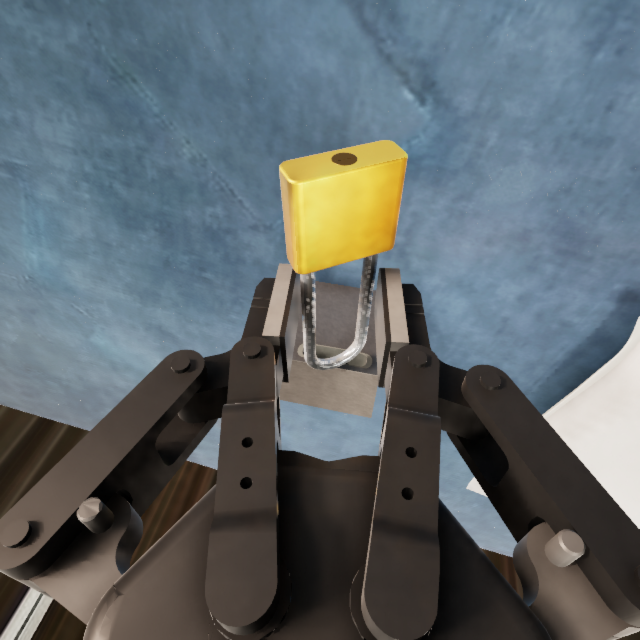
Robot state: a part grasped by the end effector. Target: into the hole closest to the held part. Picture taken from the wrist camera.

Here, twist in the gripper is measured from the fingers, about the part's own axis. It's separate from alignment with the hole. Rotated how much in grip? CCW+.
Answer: +26°

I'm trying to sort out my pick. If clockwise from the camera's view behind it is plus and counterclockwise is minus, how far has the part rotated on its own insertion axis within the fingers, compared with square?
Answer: -26°

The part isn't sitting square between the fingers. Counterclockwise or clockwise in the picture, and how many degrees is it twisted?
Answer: Counterclockwise, 26°

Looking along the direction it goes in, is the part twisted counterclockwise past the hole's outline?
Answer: Yes.

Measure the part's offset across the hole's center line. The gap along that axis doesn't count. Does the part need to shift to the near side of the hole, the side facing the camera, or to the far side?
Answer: far
